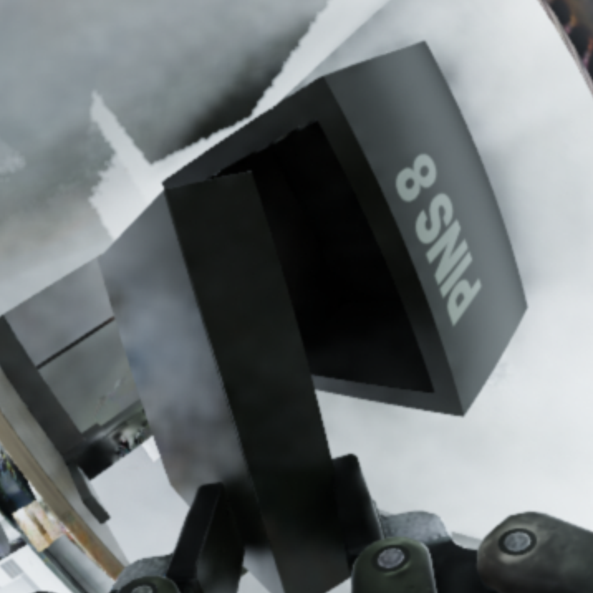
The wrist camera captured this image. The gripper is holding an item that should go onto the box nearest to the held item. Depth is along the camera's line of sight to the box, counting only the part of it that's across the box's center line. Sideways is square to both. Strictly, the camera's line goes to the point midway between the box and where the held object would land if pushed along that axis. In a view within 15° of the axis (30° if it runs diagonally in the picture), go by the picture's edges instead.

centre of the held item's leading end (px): [223, 377]
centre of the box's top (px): [292, 280]
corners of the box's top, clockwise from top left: [162, 184], [321, 75], [465, 418], [272, 382]
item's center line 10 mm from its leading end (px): [194, 388]
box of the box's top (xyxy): [162, 75, 465, 418]
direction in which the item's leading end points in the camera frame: [0.90, -0.27, 0.35]
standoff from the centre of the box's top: 36 mm
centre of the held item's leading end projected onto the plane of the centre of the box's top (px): [301, 313]

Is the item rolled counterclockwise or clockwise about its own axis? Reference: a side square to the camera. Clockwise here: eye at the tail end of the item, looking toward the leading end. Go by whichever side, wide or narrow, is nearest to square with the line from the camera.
clockwise

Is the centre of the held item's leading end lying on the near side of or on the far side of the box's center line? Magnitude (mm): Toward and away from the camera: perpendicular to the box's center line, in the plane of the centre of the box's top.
9 mm to the far side

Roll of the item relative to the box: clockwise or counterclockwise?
counterclockwise

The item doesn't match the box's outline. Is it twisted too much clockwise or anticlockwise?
anticlockwise

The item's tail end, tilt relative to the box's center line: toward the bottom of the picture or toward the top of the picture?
up
